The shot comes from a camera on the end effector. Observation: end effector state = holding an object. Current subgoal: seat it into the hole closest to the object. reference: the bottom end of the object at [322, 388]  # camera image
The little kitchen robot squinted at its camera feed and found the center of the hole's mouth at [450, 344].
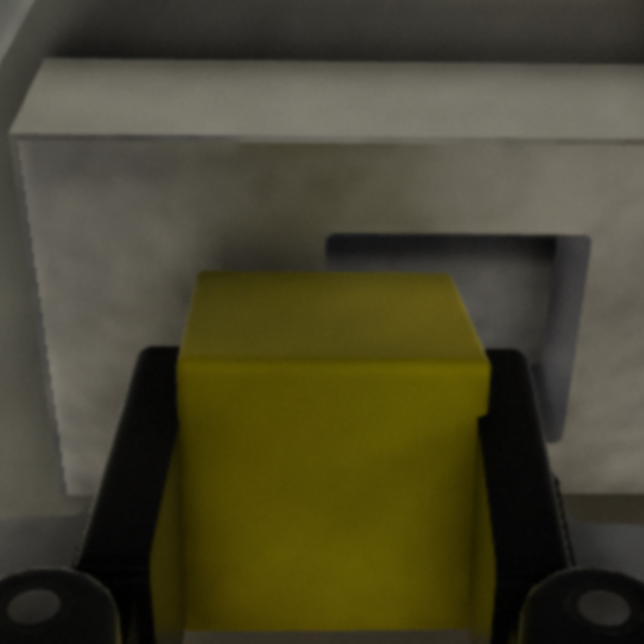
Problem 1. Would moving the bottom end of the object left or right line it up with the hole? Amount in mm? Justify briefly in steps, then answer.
Leading end at [322, 388], hole at [450, 344]
Gap along the axis ≈ 6.0 mm
Pushed straight in, it lands at [322, 360]
Its miss has a component of 129.5 px left
Scale that way ≈ 7.99 px/mm
Offset = 129.5 / 7.99 = 16.2 mm
=> right, 16.2 mm
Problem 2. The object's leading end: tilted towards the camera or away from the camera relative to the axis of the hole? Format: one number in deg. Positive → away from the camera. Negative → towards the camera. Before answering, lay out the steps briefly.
If it were straight, the object would be seen about 37° from end-on
It's seen about 22° from end-on
Its rear end leans 37 - 22 = 15° towards the camera, so its leading end points away from the camera
=> 15
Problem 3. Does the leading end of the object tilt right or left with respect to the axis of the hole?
left
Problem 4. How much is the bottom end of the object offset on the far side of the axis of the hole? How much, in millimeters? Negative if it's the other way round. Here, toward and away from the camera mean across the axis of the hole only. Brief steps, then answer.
Leading end at [322, 388], hole at [450, 344]
Gap along the axis ≈ 6.0 mm
Pushed straight in, it lands at [322, 360]
Its miss has a component of 3.8 px away from the camera
Scale that way ≈ 6.55 px/mm
Offset = 3.8 / 6.55 = 0.6 mm
=> 0.6
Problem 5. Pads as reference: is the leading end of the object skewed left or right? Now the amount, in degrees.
left, 4°
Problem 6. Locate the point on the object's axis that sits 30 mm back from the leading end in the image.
[332, 502]
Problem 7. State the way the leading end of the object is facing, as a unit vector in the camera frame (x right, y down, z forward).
[-0.06, -0.34, 0.94]
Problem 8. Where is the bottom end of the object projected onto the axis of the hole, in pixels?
[455, 372]
